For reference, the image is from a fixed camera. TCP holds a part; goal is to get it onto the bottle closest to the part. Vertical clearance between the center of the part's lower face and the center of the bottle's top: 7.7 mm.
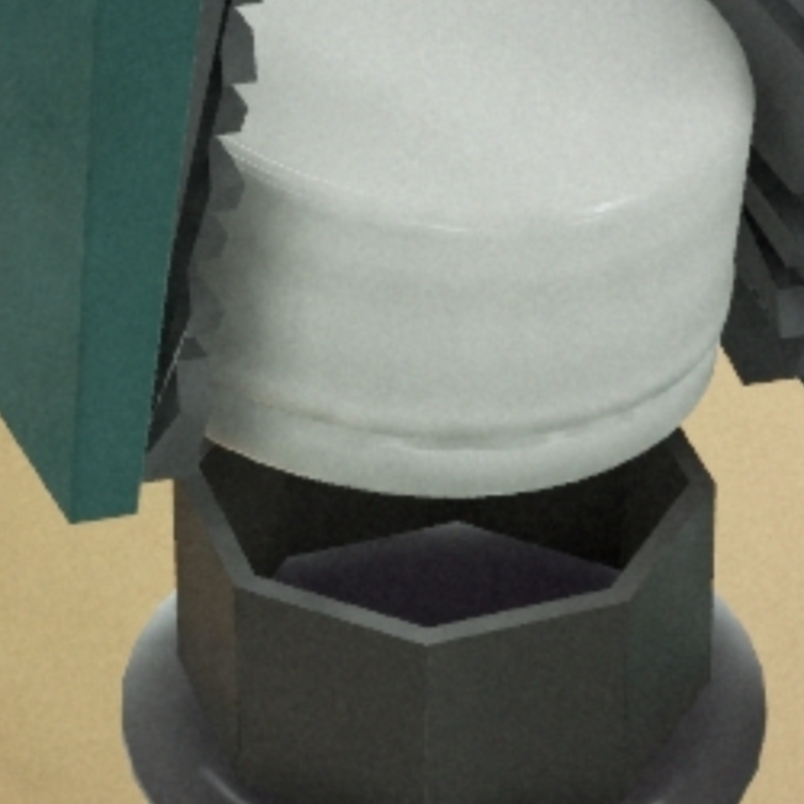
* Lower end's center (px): (402, 316)
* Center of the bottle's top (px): (441, 471)
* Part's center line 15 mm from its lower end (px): (431, 99)
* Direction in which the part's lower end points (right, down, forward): [-0.10, 0.82, 0.56]
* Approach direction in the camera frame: [0.00, 0.80, 0.60]
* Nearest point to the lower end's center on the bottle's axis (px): (442, 365)
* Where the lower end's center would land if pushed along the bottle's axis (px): (401, 422)
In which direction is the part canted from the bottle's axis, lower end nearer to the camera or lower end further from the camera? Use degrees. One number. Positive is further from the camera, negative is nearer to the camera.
-3
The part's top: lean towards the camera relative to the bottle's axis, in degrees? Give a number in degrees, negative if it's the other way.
-3
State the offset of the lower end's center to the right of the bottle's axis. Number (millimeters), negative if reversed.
-2.4
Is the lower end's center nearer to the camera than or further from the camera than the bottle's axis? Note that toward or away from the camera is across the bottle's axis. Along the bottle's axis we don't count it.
Further
